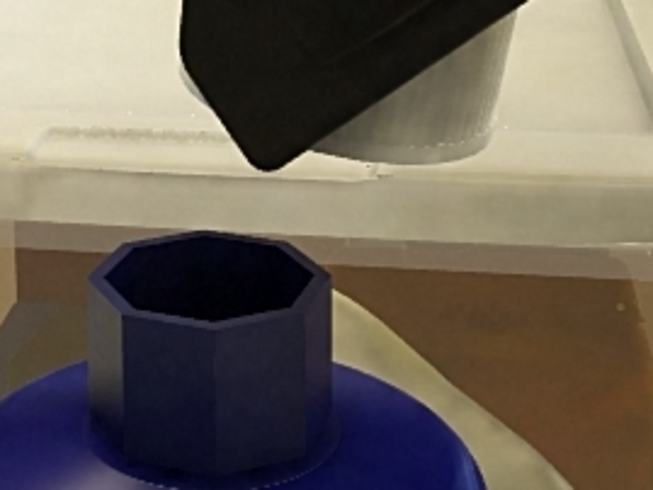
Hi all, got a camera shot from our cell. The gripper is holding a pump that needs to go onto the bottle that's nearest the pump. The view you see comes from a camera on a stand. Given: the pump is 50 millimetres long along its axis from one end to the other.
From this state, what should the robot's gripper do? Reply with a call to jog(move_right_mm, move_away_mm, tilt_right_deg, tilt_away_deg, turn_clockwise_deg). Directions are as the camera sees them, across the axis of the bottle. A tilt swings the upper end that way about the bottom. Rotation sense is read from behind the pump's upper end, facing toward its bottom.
jog(-11.3, 2.4, -11, 3, 0)
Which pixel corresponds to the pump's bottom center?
[333, 96]
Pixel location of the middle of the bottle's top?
[208, 276]
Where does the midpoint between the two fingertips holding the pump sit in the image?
[278, 69]
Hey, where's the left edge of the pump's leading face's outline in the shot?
[177, 67]
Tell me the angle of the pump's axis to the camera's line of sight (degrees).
70.2°
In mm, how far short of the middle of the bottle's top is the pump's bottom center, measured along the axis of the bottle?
17.7 mm
